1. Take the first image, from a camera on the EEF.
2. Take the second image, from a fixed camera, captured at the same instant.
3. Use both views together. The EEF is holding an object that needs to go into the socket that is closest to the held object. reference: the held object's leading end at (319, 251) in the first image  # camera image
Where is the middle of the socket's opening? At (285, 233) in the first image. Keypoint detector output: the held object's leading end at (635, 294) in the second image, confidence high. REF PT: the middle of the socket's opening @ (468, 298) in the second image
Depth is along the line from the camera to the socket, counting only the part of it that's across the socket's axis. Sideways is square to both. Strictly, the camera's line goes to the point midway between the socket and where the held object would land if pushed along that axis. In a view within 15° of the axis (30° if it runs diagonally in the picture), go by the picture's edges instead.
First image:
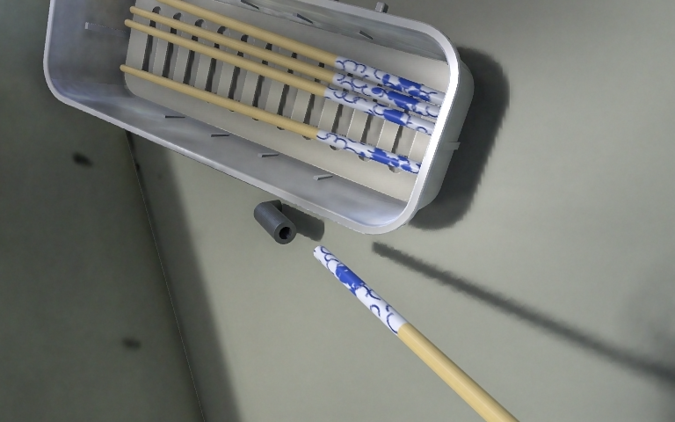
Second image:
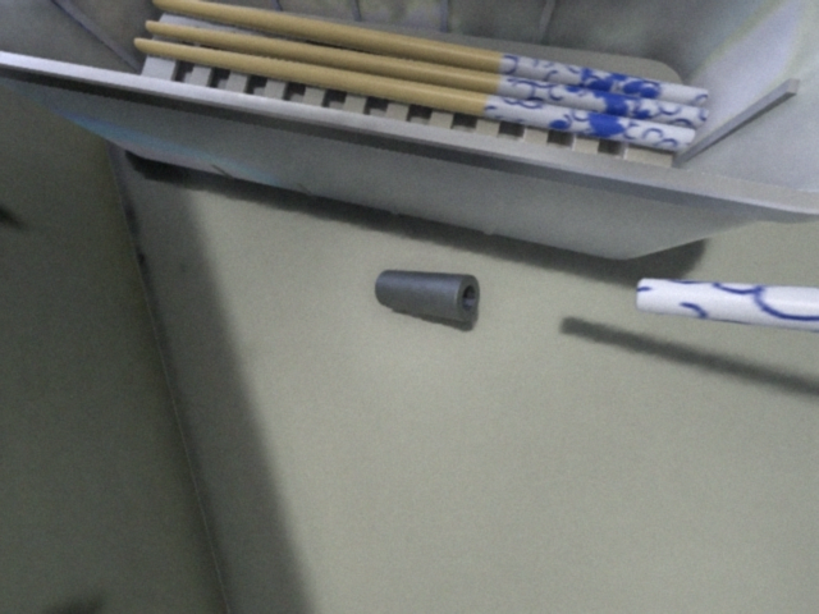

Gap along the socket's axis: 37.8 mm
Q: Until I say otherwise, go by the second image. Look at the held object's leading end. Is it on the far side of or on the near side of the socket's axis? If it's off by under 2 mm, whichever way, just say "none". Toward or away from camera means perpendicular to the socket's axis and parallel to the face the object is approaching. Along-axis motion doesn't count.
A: Far side
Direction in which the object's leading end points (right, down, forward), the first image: [-0.47, -0.34, 0.81]
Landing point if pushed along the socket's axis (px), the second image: (475, 281)
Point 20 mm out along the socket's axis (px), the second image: (540, 307)
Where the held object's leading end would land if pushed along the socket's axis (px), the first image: (290, 224)
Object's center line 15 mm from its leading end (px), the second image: (745, 303)
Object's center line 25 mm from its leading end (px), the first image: (342, 273)
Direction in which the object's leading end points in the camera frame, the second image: [-0.75, -0.14, 0.65]
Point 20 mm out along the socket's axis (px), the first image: (299, 247)
